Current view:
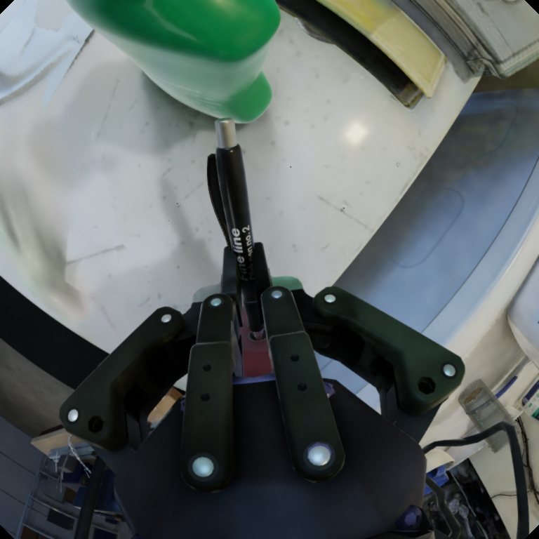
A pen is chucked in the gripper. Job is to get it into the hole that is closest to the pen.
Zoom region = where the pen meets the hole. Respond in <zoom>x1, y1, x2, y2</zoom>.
<zoom>200, 280, 300, 380</zoom>
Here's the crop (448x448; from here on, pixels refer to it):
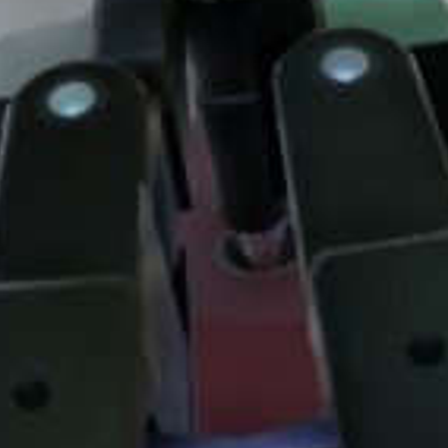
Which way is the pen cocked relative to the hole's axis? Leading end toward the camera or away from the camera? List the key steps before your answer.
If it were straight, the pen would be seen about 50° from end-on
It's seen about 30° from end-on
Its back end leans 50 - 30 = 20° toward the camera, so its leading end points away from the camera
=> Away
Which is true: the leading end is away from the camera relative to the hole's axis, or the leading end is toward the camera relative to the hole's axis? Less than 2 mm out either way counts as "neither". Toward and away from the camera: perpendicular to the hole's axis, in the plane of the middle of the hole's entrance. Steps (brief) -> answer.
Leading end at [265, 266], hole at [263, 245]
Gap along the axis ≈ 0.5 mm
Pushed straight in, it lands at [265, 268]
Its miss has a component of 23.1 px toward the camera
Scale that way ≈ 3.8 px/mm
Offset = 23.1 / 3.8 = 6.1 mm
=> Toward
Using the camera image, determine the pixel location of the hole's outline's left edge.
[223, 251]
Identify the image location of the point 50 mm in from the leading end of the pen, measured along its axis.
[229, 76]
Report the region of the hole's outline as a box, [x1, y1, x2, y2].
[223, 220, 304, 271]
